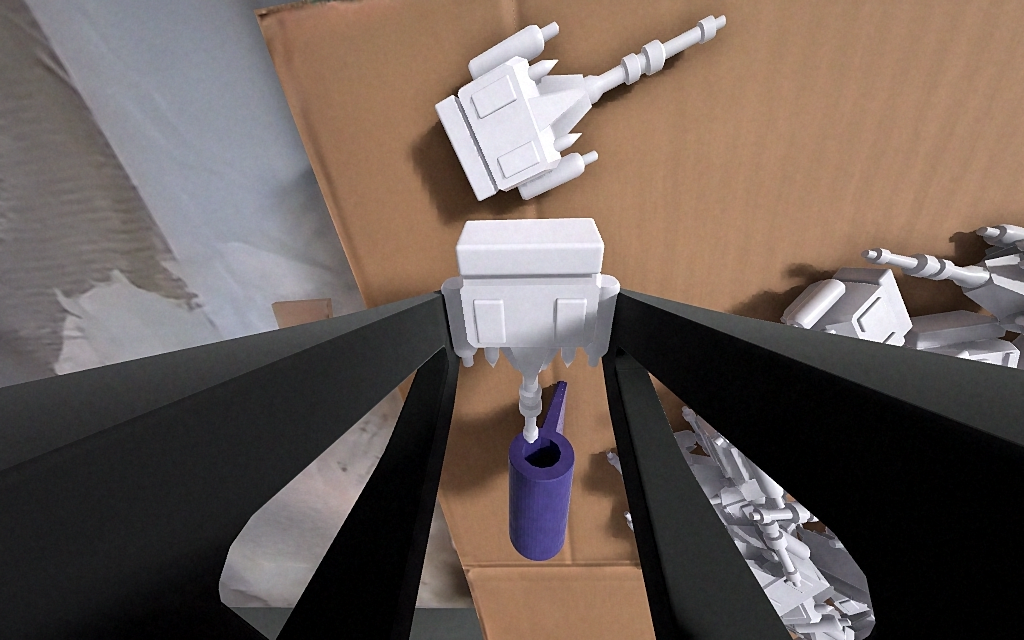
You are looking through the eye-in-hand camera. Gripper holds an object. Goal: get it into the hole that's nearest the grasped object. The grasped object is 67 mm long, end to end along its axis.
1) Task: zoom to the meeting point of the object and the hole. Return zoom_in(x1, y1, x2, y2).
zoom_in(450, 300, 630, 480)
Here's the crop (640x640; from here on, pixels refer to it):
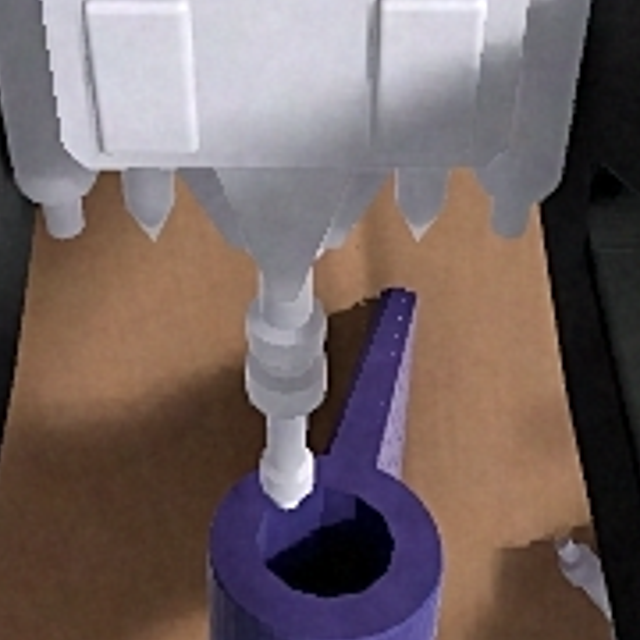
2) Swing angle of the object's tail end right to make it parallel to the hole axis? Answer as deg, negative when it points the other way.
1
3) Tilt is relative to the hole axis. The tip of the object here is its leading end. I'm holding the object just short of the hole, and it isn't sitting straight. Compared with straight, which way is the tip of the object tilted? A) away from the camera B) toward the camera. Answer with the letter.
A
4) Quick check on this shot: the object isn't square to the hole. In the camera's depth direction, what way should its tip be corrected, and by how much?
Toward the camera, 10°
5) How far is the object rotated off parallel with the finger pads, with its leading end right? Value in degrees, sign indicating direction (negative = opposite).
0
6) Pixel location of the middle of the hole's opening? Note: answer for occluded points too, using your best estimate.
(325, 539)
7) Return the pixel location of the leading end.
(287, 497)
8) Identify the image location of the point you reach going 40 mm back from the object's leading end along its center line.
(283, 129)
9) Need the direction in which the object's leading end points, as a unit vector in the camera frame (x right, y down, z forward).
[0.04, 0.80, 0.60]
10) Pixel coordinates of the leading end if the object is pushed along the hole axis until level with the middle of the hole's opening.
(286, 534)
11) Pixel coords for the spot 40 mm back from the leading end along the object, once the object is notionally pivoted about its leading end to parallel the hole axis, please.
(302, 74)
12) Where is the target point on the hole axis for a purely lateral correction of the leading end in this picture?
(327, 503)
